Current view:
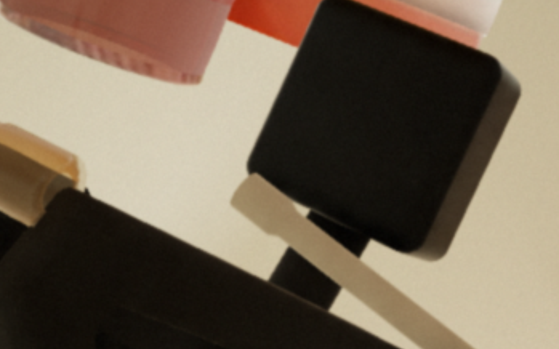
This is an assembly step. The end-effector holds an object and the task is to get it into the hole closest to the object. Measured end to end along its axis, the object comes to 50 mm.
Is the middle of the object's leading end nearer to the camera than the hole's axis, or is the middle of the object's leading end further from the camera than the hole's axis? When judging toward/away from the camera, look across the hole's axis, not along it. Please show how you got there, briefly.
Leading end at [242, 188], hole at [56, 193]
Gap along the axis ≈ 21.4 mm
Pushed straight in, it lands at [78, 120]
Its miss has a component of 9.0 px nearer to the camera
Scale that way ≈ 5.53 px/mm
Offset = 9.0 / 5.53 = 1.6 mm
So: nearer
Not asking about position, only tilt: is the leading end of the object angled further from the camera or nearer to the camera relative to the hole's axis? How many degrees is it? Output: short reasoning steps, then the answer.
If it were straight, the object would be seen about 62° from end-on
It's seen about 73° from end-on
Its tail end leans 73 - 62 = 11° further from the camera, so its leading end points nearer to the camera
So: 11° nearer
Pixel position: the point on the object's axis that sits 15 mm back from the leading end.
[358, 279]
